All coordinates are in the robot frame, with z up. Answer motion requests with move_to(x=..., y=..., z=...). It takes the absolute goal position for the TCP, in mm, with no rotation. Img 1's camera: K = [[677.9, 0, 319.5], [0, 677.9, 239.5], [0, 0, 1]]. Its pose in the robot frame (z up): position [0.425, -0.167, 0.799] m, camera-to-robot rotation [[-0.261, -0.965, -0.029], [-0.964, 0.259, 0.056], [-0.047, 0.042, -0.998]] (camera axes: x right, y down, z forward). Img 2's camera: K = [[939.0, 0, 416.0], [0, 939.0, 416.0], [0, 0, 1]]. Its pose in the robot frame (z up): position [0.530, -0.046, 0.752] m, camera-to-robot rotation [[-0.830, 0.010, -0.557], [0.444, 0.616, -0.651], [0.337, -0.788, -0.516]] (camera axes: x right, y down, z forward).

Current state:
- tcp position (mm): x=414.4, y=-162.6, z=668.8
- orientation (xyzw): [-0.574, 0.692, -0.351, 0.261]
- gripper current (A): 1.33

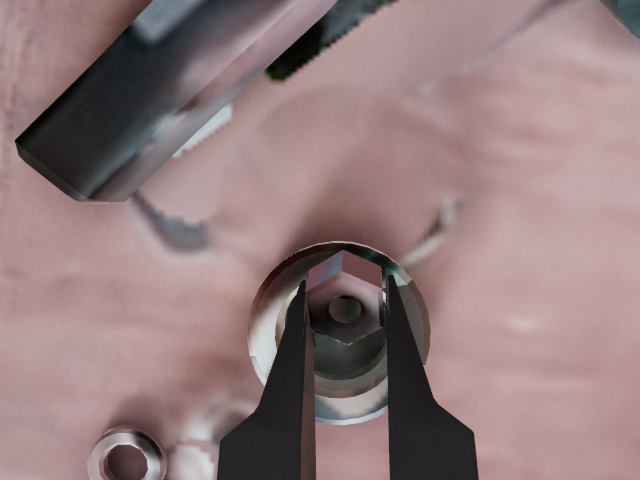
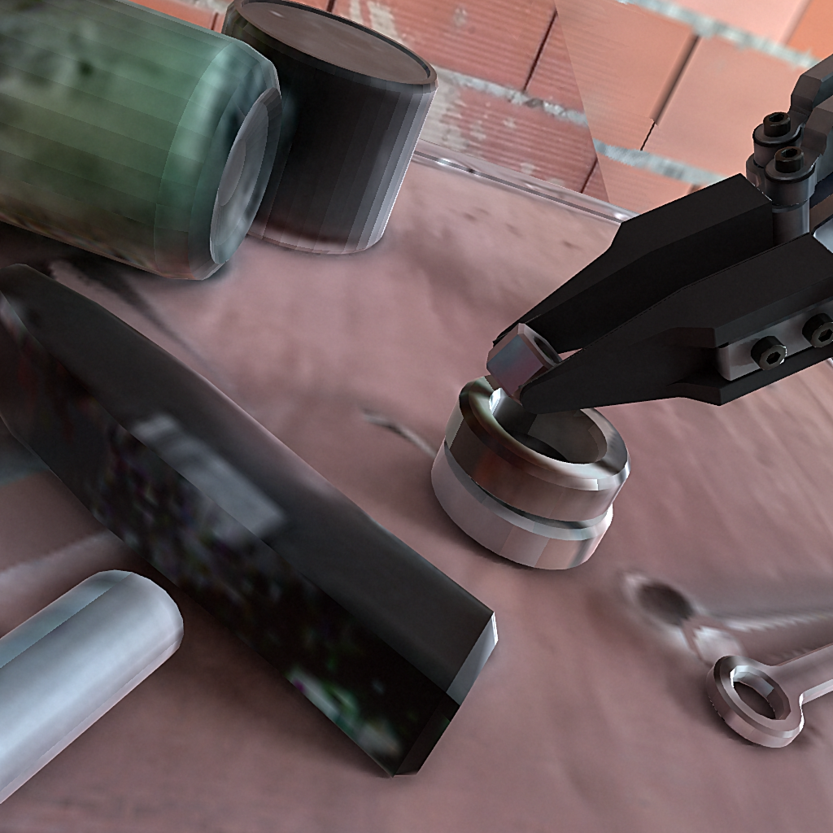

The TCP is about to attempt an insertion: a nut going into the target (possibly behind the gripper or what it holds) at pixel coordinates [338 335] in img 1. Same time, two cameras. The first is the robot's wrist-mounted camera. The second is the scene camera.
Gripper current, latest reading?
1.33 A
